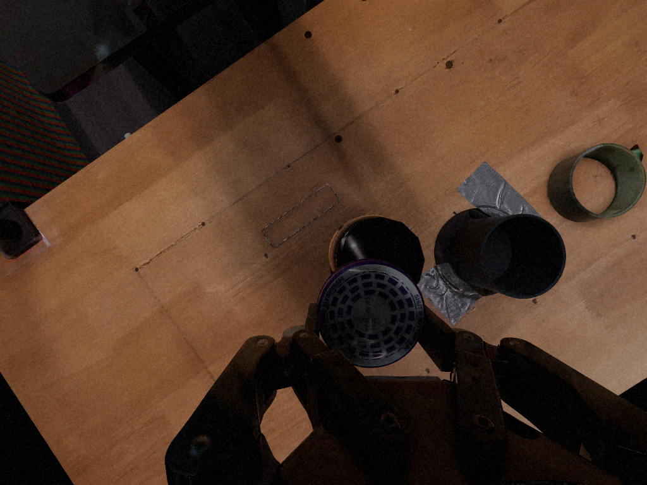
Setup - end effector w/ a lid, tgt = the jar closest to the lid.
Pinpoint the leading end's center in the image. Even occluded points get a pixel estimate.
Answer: (368, 310)

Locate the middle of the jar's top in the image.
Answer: (380, 260)

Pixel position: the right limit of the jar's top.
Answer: (424, 260)

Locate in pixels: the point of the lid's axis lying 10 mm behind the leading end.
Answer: (372, 316)

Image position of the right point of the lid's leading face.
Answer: (421, 310)

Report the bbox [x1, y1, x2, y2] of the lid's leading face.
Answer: [316, 258, 420, 361]

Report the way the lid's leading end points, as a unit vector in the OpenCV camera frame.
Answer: [-0.01, -0.05, 1.00]

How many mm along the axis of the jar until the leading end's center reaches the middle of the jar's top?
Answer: Can't tell exactly from nearly end-on: probably 1 to 20 mm. A look from the side would settle it.

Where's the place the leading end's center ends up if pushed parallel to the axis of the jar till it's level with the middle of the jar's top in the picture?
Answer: (365, 305)

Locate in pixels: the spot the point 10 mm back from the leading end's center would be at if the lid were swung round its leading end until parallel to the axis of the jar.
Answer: (371, 315)

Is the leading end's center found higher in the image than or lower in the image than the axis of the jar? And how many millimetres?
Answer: 31 mm lower

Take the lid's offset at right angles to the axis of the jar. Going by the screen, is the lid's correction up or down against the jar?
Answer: The correction is up on the screen.

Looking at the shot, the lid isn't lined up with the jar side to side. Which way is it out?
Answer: Left

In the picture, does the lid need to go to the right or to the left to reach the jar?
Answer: It needs to go to the right.

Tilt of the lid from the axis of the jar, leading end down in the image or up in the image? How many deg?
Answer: 3° up

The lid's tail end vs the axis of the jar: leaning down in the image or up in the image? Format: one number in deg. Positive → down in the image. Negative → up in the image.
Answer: 3

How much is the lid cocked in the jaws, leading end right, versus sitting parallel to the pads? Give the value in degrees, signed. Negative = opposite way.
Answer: 0

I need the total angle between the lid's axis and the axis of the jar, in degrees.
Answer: 3
